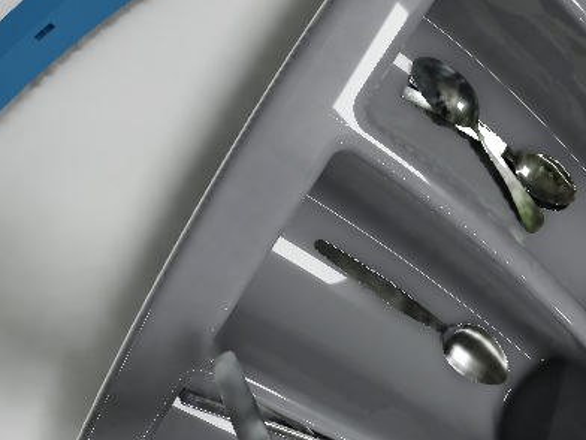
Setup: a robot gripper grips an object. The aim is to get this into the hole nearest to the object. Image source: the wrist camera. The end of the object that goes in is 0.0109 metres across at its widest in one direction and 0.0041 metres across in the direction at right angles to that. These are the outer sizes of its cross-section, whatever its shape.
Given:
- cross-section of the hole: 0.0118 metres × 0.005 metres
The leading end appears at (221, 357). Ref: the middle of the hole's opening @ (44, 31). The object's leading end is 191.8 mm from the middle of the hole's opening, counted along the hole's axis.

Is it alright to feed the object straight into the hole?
Not yet. Swing the object's tail end 5 degrees to the right and 20 degrees away from the viewer, pivoting on its leading end. Move the object 1 mm to the left. Then guide it straight in.
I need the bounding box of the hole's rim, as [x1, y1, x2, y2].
[33, 22, 55, 41]
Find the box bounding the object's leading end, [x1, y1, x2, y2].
[207, 349, 234, 365]
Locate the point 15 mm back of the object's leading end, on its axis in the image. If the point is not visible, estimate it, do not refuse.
(236, 392)
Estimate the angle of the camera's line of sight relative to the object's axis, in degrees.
66
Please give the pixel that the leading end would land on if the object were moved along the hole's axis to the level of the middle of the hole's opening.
(45, 31)
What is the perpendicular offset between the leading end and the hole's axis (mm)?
1
